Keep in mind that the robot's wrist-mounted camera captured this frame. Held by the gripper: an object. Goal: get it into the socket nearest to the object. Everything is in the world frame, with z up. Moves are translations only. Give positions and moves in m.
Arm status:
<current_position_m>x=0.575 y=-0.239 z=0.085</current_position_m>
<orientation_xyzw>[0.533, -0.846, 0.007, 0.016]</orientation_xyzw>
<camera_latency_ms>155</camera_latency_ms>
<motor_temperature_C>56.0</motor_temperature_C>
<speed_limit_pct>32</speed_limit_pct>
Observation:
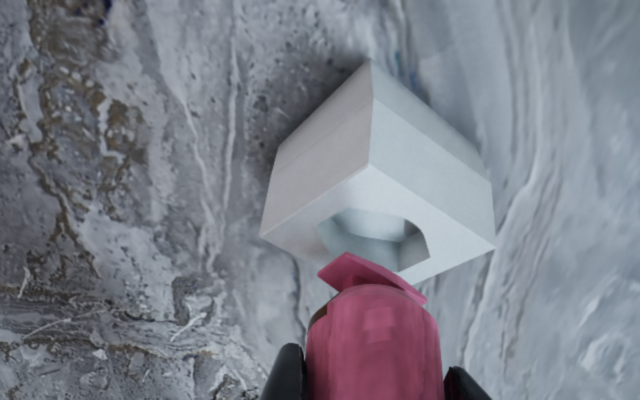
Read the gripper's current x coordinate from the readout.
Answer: 0.575
